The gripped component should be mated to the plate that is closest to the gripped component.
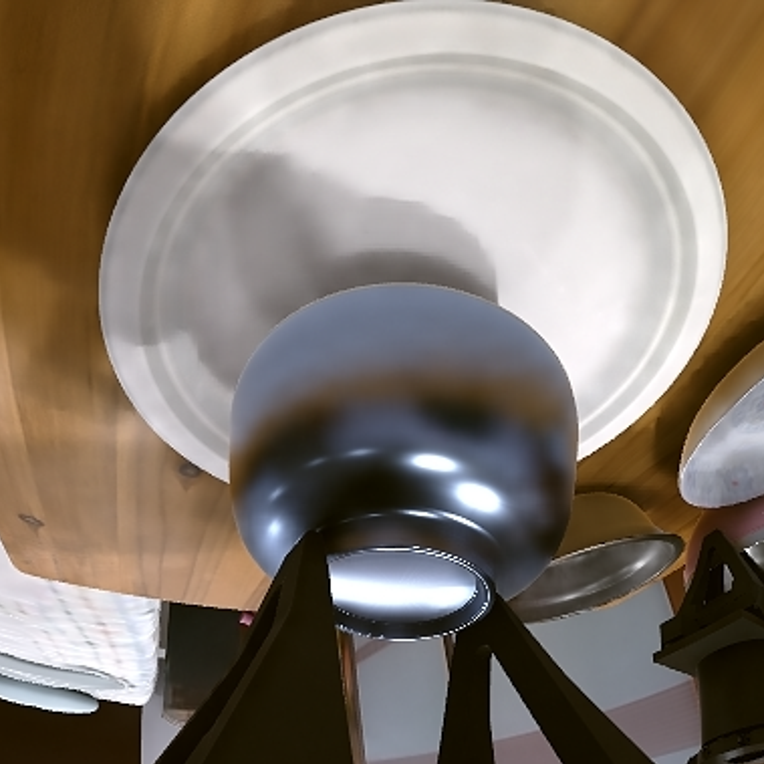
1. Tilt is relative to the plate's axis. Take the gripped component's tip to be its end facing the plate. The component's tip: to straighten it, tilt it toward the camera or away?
Toward, by 12°.

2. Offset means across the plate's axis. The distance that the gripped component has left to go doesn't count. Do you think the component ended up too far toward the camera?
No

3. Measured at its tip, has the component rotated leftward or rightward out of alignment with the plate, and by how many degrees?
Rightward, 7°

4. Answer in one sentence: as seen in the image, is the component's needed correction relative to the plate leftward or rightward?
Its needed correction is rightward.
